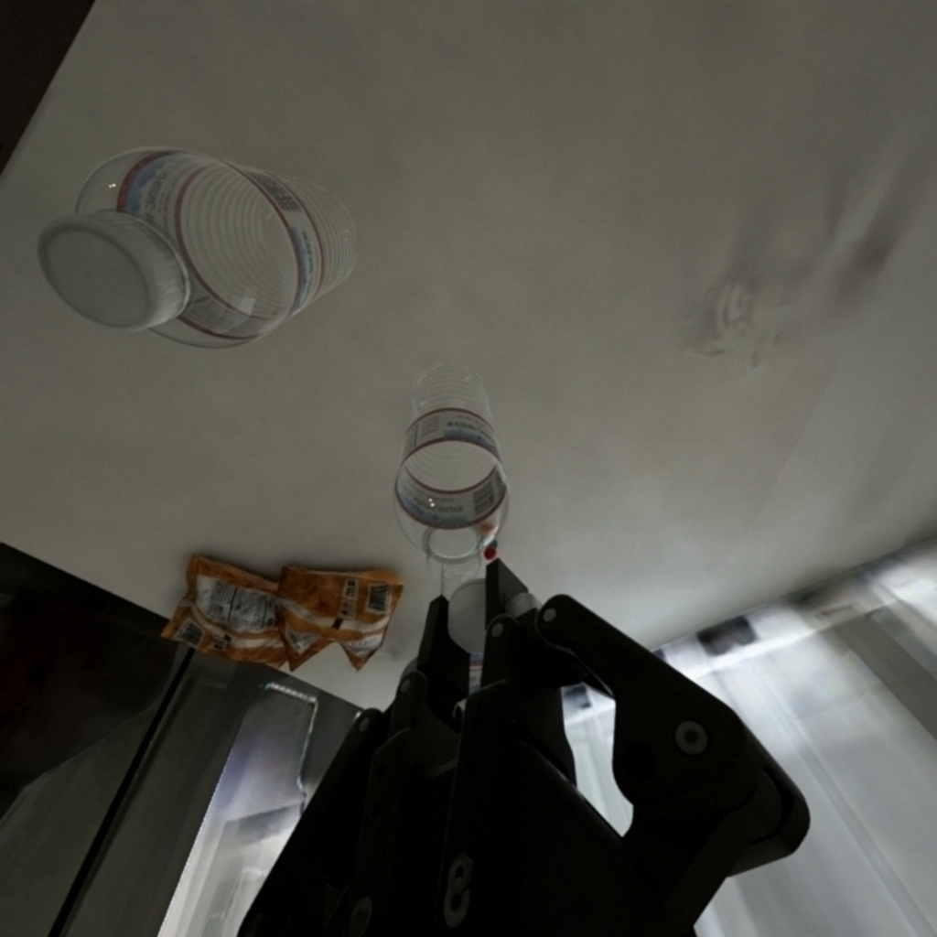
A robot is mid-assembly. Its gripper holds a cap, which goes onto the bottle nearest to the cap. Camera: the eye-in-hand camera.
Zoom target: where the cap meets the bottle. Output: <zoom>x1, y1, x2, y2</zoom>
<zoom>360, 500, 540, 680</zoom>
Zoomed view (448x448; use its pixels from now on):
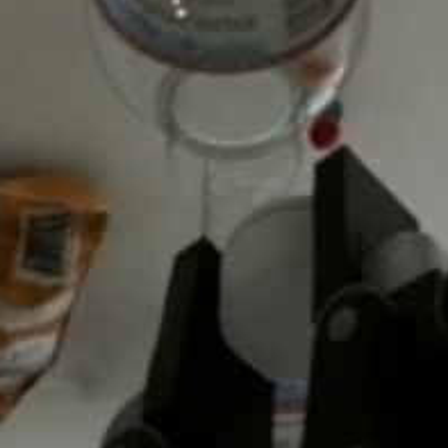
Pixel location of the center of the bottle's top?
(232, 108)
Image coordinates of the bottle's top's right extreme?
(310, 103)
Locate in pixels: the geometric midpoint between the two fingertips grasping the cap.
(291, 233)
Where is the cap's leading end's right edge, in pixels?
(382, 257)
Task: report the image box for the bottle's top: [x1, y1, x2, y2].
[155, 50, 309, 162]
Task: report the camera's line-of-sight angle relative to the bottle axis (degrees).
45 degrees
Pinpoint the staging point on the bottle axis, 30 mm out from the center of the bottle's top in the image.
(236, 240)
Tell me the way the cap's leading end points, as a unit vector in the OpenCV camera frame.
[0.01, -0.39, 0.92]
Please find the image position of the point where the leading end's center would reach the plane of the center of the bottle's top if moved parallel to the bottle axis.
(291, 150)
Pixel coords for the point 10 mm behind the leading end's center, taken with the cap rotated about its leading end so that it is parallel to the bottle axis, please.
(306, 311)
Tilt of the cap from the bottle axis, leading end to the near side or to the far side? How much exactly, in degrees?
far side, 11 degrees
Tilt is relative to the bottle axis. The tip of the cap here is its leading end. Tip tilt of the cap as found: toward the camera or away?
As found, the tip is tilted 11° away from the camera.
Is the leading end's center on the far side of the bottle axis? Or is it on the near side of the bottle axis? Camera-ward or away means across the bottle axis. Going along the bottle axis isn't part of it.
far side
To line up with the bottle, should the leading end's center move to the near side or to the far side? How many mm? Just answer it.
near side, 12.4 mm
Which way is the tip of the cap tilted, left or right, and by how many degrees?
Right, 3 degrees
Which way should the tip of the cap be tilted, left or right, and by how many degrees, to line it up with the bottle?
Left, 3 degrees
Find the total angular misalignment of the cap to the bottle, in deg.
12 degrees
